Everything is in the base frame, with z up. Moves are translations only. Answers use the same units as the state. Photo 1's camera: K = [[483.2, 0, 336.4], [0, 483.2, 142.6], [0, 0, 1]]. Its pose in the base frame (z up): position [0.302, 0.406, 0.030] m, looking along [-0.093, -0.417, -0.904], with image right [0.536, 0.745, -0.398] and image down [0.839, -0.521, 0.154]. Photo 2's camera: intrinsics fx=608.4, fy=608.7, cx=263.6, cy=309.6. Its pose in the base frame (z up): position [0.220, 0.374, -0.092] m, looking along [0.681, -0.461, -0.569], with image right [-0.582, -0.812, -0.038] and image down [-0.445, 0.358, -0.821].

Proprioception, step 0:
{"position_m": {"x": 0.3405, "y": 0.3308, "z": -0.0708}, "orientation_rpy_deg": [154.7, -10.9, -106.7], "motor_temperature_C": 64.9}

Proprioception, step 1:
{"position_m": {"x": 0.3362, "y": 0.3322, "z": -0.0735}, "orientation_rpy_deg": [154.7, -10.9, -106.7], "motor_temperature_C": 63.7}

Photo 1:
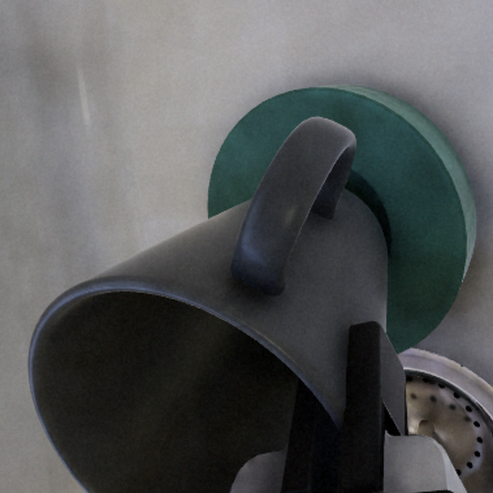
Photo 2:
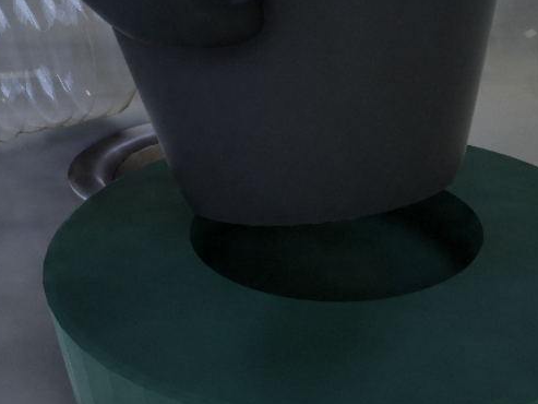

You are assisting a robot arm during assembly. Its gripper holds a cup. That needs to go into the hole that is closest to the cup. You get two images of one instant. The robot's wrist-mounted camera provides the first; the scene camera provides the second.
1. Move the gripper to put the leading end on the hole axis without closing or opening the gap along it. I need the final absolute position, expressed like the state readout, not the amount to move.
{"x": 0.3327, "y": 0.3311, "z": -0.0735}

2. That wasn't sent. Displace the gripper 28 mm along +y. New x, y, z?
{"x": 0.3362, "y": 0.3602, "z": -0.0735}

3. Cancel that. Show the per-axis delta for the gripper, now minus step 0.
{"x": -0.0043, "y": 0.0014, "z": -0.0027}
